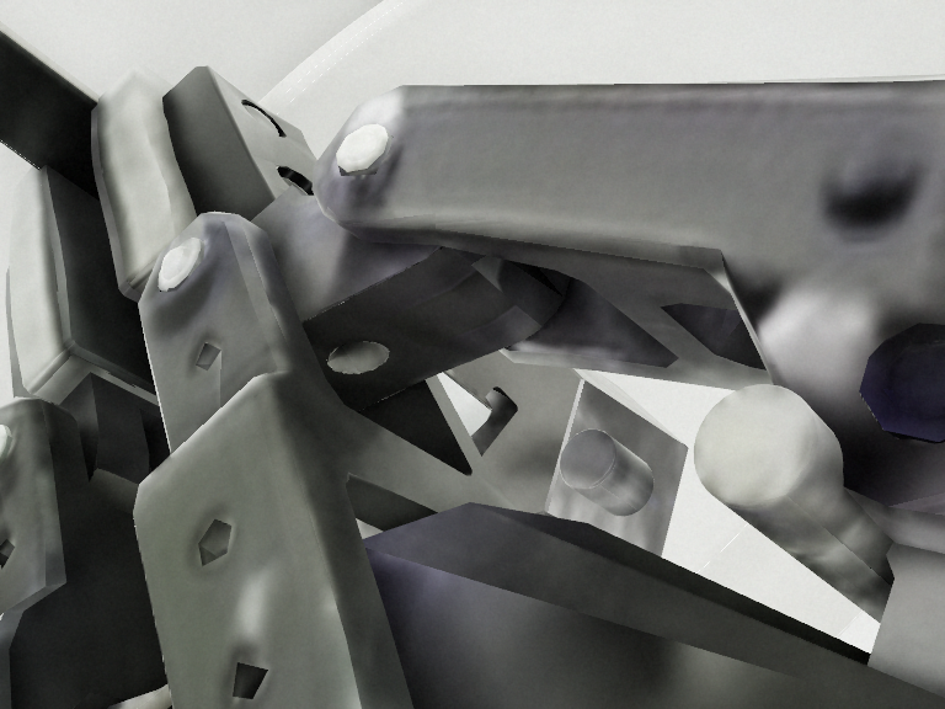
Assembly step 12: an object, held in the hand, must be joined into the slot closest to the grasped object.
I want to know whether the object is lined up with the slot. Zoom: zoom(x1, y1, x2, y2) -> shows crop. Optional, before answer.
zoom(390, 310, 620, 540)
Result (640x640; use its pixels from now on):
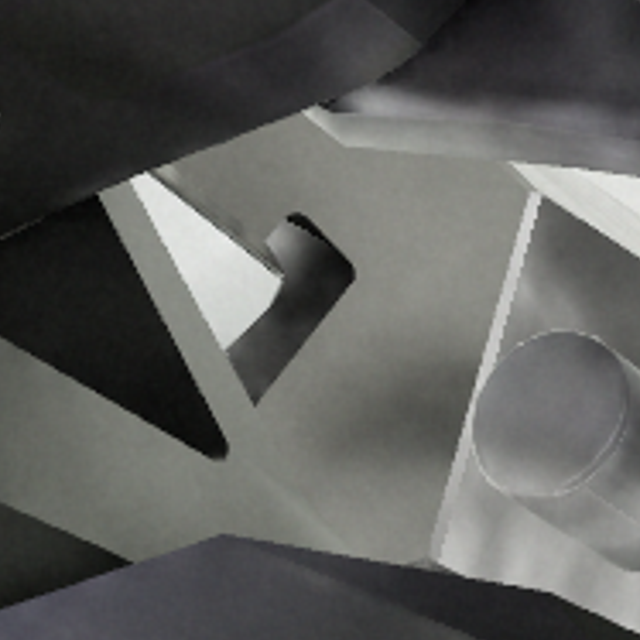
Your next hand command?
Swing the object's tail end 7° toward the bottom of the picture and 3° toward the viewer, pivoting on its leading end. Twist it 9° anticlockwise, as seen from its tail end. Shift the object 4.6 mm away from the viewer. Then guide it straight in.
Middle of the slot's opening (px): [243, 344]
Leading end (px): [217, 332]
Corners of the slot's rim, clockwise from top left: [294, 203], [360, 272], [190, 488], [131, 413]
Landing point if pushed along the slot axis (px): [290, 370]
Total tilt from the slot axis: 7°
